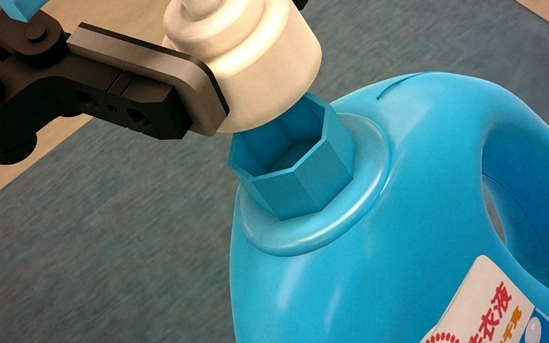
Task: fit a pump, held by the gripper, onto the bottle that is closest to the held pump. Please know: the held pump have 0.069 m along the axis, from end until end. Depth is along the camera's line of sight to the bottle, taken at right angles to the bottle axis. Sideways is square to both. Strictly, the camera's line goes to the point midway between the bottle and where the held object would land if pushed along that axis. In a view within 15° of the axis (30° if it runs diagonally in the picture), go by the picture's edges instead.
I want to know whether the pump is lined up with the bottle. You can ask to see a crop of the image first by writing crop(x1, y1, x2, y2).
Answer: crop(100, 0, 370, 270)
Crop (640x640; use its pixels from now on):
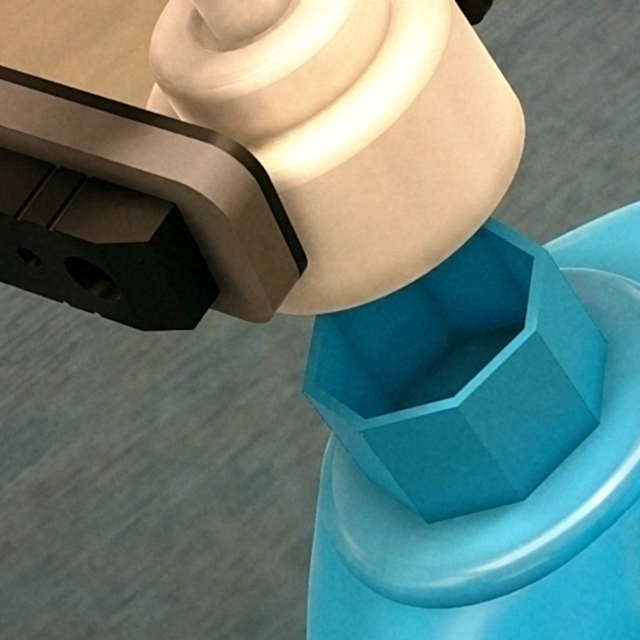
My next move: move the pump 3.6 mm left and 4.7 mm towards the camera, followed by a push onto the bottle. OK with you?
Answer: Yes. It's already straight, so go ahead.
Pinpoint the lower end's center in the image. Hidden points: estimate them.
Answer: [371, 186]
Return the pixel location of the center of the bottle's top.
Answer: [423, 320]
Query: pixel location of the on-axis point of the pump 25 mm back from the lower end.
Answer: [257, 17]
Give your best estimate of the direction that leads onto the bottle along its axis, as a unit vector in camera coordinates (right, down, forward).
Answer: [0.45, 0.63, 0.64]
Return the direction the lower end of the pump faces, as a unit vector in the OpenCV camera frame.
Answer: [0.45, 0.64, 0.63]
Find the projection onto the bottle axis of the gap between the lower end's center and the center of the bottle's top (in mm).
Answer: 14.8 mm
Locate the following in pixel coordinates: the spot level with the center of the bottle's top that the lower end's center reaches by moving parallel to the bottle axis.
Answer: [434, 278]
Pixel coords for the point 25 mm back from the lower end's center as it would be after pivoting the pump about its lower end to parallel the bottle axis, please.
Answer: [257, 19]
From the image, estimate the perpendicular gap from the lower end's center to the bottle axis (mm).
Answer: 5.9 mm
